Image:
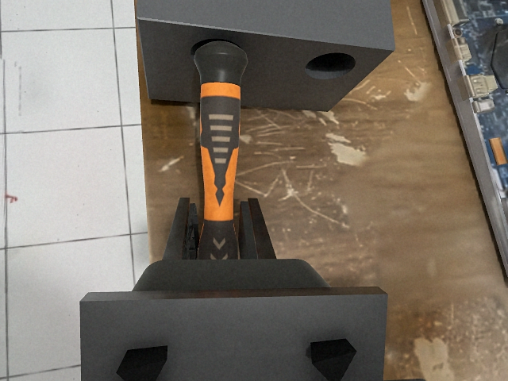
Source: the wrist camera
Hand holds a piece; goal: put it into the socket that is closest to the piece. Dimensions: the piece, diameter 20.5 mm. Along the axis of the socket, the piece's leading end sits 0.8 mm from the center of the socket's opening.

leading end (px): (221, 43)
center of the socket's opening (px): (217, 54)
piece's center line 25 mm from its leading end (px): (220, 109)
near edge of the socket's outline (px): (216, 38)
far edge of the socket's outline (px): (217, 69)
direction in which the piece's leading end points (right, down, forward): [0.02, -1.00, -0.07]
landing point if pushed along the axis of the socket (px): (221, 41)

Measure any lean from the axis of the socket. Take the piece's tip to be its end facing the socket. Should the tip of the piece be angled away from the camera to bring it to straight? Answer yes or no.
yes

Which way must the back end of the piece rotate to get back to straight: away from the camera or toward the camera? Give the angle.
Toward the camera, 14.9°

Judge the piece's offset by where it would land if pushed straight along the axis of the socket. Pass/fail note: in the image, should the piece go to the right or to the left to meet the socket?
To the left

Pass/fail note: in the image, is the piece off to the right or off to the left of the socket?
Off to the right

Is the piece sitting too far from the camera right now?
No

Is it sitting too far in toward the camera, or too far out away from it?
Too far in toward the camera
